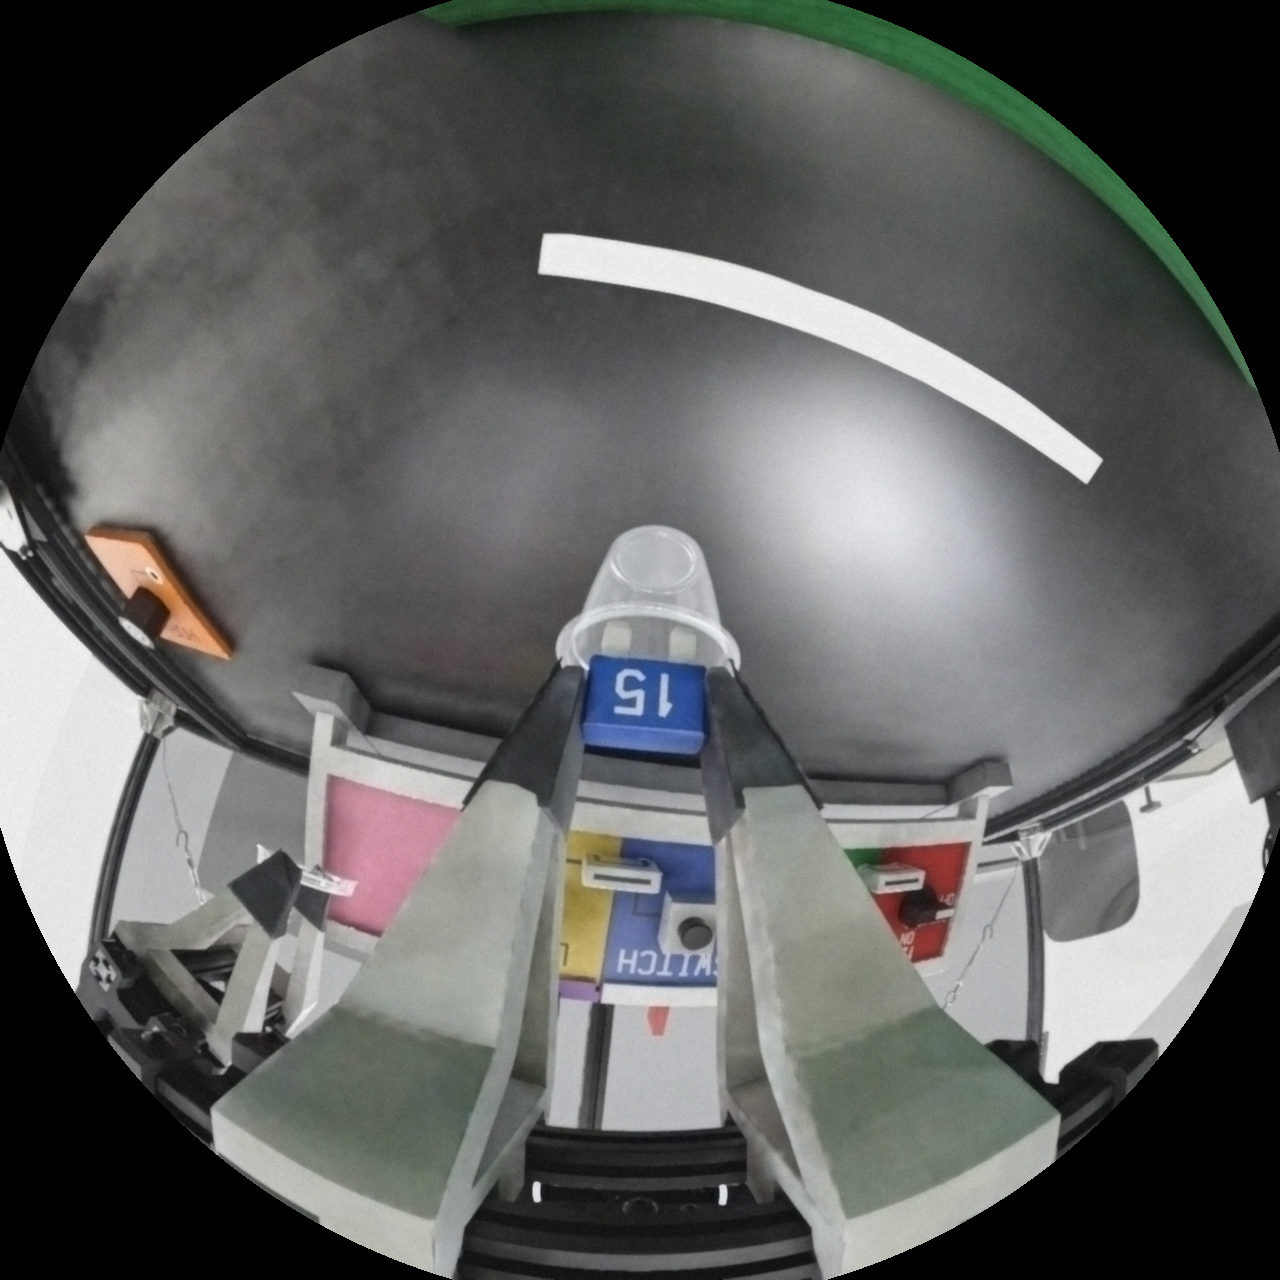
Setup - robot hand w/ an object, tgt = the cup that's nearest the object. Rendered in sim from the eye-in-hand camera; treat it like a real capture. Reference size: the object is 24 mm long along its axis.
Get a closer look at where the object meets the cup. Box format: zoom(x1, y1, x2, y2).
zoom(380, 260, 940, 820)
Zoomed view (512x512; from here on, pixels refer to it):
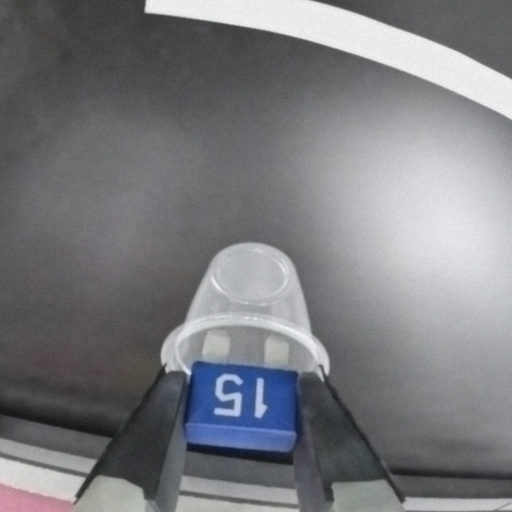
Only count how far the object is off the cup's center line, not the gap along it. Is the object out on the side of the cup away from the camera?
No
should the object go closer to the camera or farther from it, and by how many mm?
farther from the camera, 23.4 mm
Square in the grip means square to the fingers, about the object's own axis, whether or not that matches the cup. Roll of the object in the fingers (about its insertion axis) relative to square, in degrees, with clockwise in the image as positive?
3°
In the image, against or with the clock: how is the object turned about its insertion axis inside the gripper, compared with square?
with the clock
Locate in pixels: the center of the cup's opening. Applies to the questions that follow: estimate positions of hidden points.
[244, 371]
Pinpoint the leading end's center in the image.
[247, 332]
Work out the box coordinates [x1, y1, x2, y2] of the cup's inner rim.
[172, 326, 316, 405]
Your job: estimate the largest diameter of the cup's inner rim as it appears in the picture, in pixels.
145 px
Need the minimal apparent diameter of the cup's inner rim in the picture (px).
78 px
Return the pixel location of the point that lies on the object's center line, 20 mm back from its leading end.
[241, 421]
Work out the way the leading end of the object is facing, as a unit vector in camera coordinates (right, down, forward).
[0.08, -0.81, 0.58]
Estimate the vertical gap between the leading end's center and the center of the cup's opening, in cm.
0.52 cm
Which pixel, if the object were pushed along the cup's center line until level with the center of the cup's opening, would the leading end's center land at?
[249, 313]
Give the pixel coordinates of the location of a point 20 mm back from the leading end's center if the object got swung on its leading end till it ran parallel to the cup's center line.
[240, 421]
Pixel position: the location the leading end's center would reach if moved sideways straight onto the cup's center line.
[242, 388]
